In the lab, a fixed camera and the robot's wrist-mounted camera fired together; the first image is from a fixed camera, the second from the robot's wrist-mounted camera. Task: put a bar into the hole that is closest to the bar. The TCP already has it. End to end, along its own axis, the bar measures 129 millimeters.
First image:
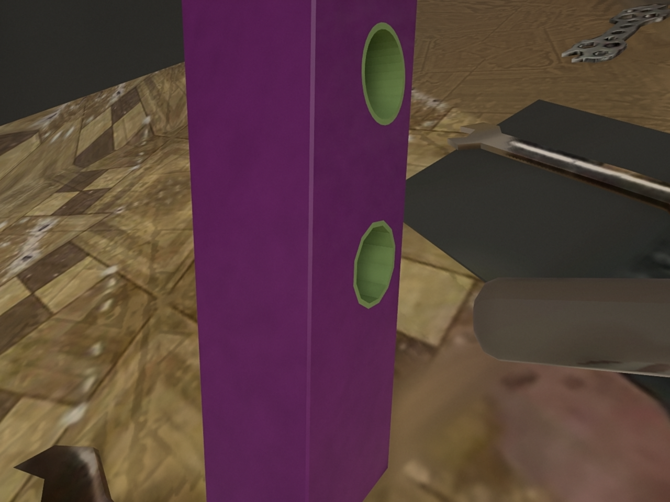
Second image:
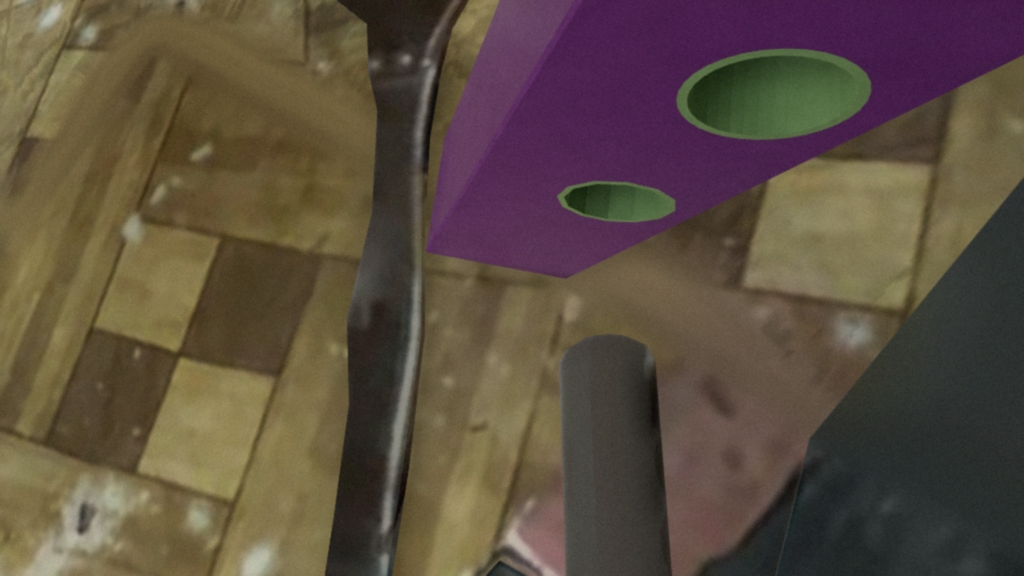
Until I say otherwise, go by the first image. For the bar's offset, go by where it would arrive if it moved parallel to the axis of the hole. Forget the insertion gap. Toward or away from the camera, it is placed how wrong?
Too far away from the camera
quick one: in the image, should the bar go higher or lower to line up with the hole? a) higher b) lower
a
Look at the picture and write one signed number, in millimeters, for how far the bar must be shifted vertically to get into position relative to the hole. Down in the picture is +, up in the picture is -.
-8 mm
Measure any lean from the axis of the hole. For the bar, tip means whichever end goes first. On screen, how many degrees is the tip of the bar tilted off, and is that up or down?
9°, down
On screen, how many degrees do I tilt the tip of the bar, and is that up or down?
9°, up
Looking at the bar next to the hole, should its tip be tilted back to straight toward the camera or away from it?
Its tip should be tilted back away from the camera.
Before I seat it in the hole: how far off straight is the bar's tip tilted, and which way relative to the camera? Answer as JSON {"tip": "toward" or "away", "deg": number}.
{"tip": "toward", "deg": 3}
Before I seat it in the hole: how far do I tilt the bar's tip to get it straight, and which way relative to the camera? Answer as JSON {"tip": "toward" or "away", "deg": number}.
{"tip": "away", "deg": 3}
